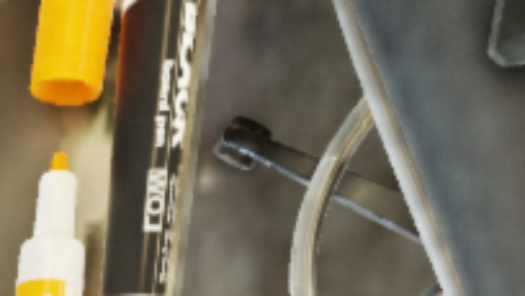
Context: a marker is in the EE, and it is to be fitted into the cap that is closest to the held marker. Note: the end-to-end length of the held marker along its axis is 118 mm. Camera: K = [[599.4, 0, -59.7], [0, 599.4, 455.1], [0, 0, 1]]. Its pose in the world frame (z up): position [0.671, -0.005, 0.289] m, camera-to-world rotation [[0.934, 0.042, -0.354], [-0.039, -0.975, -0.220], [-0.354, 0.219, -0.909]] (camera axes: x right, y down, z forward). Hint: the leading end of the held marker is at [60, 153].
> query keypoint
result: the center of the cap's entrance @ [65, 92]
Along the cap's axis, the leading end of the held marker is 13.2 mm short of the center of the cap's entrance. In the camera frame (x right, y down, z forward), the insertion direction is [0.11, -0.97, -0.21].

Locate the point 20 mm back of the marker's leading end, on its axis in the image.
[54, 228]

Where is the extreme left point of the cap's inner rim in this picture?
[37, 90]

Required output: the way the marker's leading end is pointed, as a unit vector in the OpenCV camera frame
[0.09, -1.00, 0.02]

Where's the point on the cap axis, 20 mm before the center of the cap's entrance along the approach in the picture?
[53, 176]

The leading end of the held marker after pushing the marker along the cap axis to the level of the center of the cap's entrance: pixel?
[68, 99]

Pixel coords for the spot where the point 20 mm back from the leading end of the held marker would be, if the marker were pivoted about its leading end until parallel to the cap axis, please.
[49, 232]

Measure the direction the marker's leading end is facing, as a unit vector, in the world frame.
[0.03, 0.96, -0.27]

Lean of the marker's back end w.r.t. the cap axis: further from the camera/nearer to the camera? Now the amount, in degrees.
13° nearer

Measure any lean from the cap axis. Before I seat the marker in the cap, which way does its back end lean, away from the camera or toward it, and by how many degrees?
Toward the camera, by 13 degrees.

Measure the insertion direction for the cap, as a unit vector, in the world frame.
[0.13, 0.99, -0.06]

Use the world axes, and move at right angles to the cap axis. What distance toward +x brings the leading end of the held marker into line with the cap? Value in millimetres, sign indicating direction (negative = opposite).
0

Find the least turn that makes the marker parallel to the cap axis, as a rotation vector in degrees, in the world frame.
[12, -2, -6]

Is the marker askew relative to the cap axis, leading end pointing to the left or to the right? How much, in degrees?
3° left

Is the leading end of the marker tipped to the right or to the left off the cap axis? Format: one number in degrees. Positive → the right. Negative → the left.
-3

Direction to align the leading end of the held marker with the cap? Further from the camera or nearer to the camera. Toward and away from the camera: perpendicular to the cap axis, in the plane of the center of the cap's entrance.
nearer
